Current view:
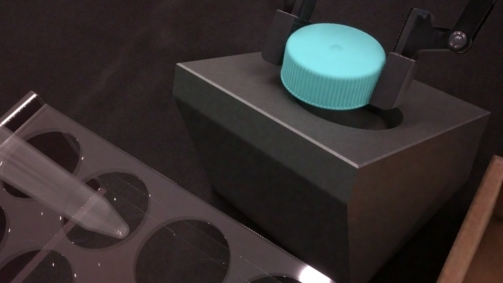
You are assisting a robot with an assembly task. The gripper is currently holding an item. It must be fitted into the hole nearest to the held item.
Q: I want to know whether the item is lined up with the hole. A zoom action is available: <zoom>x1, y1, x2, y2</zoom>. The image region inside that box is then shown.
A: <zoom>210, 0, 460, 250</zoom>
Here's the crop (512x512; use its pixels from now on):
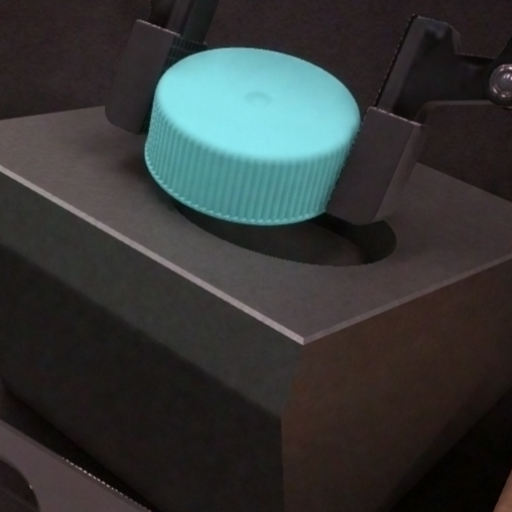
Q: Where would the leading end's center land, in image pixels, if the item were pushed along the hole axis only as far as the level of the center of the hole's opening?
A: (236, 198)
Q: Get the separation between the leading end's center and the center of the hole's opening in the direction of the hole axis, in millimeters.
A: 7.0 mm
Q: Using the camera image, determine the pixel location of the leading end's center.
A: (246, 161)
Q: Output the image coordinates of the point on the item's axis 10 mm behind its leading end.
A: (256, 112)
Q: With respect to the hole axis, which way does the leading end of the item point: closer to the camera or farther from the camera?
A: farther
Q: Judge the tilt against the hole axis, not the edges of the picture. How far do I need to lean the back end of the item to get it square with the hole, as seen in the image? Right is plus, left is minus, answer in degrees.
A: 2°
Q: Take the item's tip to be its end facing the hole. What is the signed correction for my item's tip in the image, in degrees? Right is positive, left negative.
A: -2°
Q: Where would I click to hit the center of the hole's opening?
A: (281, 212)
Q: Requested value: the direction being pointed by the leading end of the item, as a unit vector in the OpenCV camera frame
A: [-0.07, 0.74, 0.67]
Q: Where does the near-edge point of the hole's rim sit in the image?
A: (272, 256)
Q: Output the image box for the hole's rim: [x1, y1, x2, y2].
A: [167, 167, 396, 266]
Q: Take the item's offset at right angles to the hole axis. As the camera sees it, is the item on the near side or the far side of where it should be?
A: the far side
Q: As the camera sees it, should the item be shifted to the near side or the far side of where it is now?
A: the near side
